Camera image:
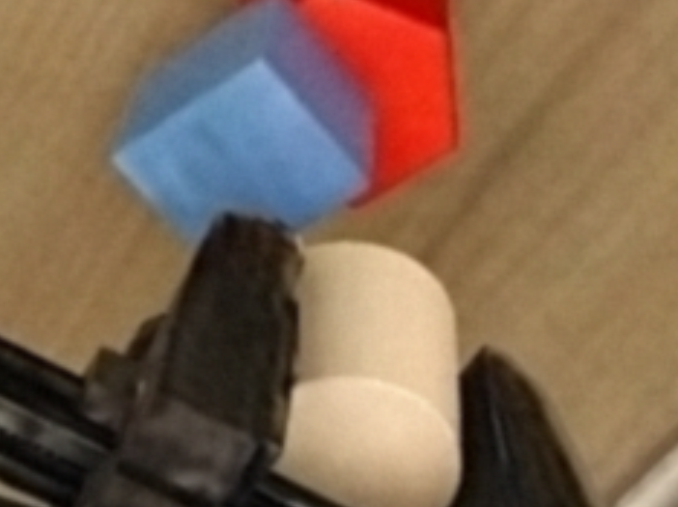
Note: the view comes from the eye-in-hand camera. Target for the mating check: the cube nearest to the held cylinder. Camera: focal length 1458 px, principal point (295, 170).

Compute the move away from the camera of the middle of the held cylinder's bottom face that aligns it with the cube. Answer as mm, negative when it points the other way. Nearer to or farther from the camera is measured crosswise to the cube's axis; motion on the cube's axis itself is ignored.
-6
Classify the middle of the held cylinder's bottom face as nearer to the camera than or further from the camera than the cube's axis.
further
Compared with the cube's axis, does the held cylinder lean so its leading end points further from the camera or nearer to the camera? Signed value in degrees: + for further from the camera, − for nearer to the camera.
-0.9
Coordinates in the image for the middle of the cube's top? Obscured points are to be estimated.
(239, 174)
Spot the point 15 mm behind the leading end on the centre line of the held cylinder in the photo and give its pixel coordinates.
(343, 397)
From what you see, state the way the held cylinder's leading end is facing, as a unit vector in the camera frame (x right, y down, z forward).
[0.07, -0.51, 0.86]
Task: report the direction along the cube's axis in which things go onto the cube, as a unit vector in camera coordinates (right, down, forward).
[0.07, -0.49, 0.87]
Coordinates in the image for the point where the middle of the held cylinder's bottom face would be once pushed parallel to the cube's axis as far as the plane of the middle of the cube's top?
(355, 220)
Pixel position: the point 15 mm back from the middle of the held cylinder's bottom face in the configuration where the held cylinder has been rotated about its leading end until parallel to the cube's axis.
(343, 395)
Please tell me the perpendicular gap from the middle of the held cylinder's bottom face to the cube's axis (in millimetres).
20 mm
